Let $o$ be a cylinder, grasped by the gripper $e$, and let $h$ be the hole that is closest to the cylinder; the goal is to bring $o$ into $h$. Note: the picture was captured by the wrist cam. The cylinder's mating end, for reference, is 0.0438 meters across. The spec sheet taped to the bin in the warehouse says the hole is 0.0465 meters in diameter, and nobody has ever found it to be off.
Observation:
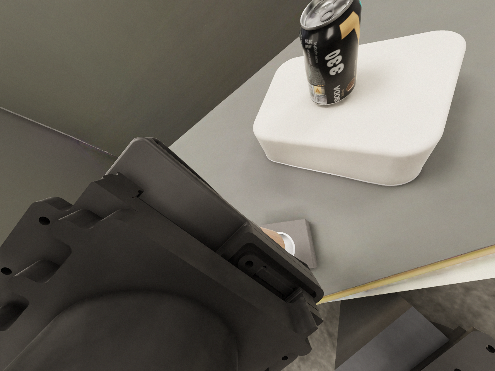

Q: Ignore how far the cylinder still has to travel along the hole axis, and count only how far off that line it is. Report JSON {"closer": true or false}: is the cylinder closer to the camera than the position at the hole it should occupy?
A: {"closer": true}
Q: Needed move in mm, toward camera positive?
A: -14 mm
